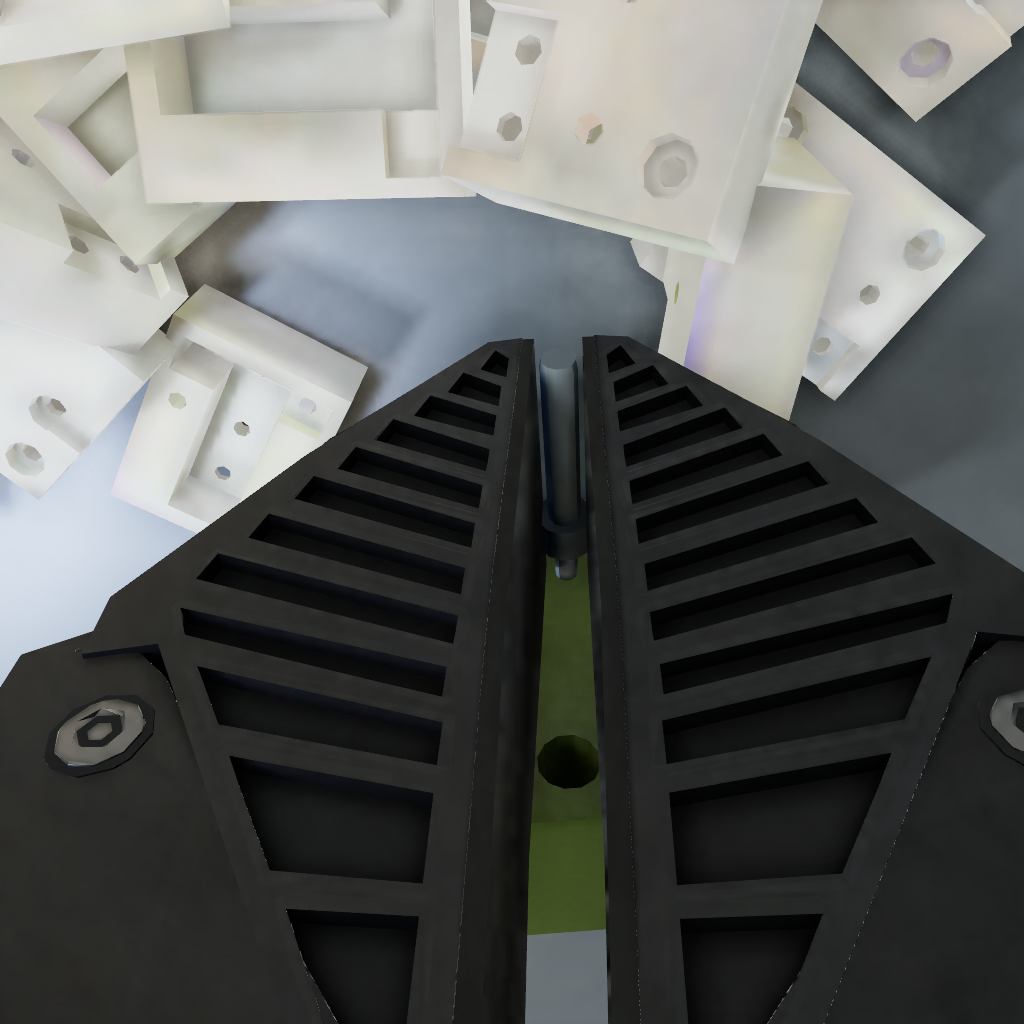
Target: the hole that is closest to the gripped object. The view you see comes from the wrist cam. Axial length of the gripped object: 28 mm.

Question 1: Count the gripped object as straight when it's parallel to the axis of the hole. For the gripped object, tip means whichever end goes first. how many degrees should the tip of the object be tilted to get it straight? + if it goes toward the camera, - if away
+9°
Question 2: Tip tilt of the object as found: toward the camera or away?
As found, the tip is tilted 9° away from the camera.
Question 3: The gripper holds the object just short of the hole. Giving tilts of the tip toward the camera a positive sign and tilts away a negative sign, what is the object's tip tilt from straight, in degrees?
-9°
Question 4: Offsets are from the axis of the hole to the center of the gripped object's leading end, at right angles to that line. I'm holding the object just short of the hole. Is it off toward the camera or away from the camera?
It's off away from the camera.
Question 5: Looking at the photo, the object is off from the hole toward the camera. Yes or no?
No
